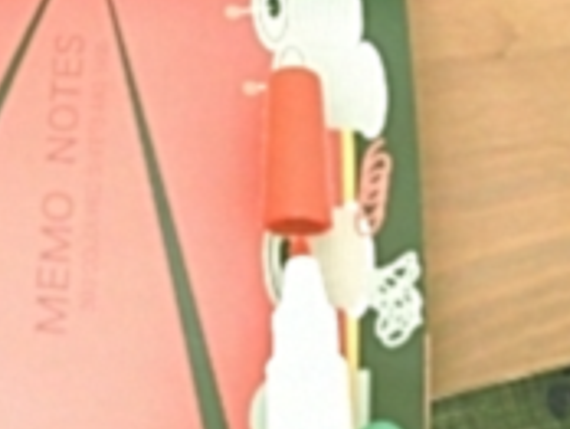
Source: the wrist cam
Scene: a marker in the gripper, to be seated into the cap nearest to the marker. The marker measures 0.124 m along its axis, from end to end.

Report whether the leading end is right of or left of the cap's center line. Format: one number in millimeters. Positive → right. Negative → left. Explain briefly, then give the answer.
Leading end at (299, 241), cap at (297, 226)
Gap along the axis ≈ 2.7 mm
Pushed straight in, it lands at (299, 229)
Its miss has a component of 2.5 px right
Scale that way ≈ 4.79 px/mm
Offset = 2.5 / 4.79 = 0.5 mm
=> 0.5
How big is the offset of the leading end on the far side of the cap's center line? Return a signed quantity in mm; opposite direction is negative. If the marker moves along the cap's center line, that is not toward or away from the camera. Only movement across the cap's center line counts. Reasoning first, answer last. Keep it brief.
Leading end at (299, 241), cap at (297, 226)
Gap along the axis ≈ 2.7 mm
Pushed straight in, it lands at (299, 229)
Its miss has a component of 2.9 px away from the camera
Scale that way ≈ 1.55 px/mm
Offset = 2.9 / 1.55 = 1.9 mm
=> 1.9
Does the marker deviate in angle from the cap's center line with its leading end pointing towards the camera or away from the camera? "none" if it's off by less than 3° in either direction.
Away
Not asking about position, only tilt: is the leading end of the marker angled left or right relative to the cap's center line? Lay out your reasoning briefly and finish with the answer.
Leading end at (299, 241)
30 mm back along its center line: (306, 371)
If it were straight, that would be at (299, 382)
The difference has a component of 6.8 px right
At about 5.03 px/mm, that's 6.8 / 5.03 = 1.4 mm
Its rear end leans asin(1.4 / 30) = 3° that way, so its leading end points left
=> Left
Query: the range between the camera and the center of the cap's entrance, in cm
18.0 cm
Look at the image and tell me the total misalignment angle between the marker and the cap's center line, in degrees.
15°
